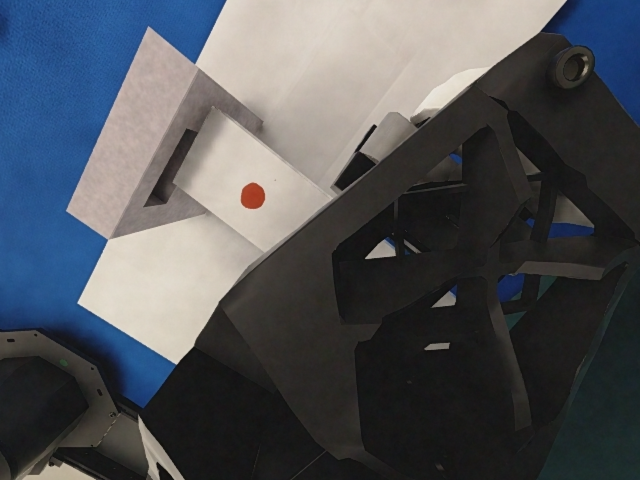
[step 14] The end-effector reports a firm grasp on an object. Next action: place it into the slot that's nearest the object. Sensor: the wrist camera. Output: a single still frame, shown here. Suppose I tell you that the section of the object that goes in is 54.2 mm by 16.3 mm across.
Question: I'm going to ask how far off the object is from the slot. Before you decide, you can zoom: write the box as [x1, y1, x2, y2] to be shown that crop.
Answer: [130, 0, 400, 270]
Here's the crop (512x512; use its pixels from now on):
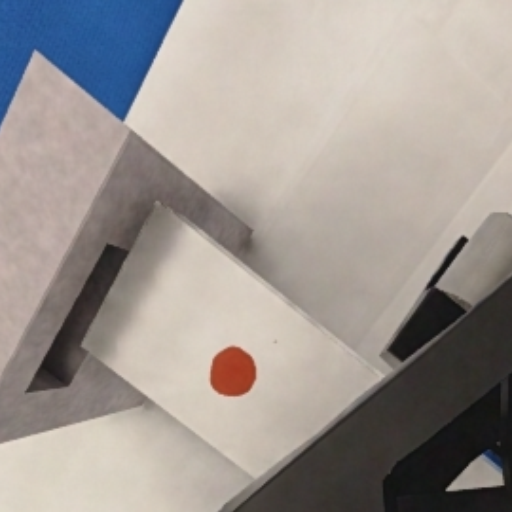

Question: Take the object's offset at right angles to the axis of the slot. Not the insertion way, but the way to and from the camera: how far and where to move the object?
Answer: 3.1 mm farther from the camera

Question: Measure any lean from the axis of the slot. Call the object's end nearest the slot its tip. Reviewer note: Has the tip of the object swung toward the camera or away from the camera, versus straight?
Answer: The tip has swung 4° away from the camera.

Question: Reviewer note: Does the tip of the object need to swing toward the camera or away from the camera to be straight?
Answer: The tip needs to swing 4° toward the camera.
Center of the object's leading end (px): (132, 280)
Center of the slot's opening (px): (85, 323)
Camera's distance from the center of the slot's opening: 17.8 cm
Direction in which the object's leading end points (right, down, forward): [-0.79, -0.61, -0.06]
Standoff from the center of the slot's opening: 4.0 mm
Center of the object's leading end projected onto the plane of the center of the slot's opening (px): (122, 272)
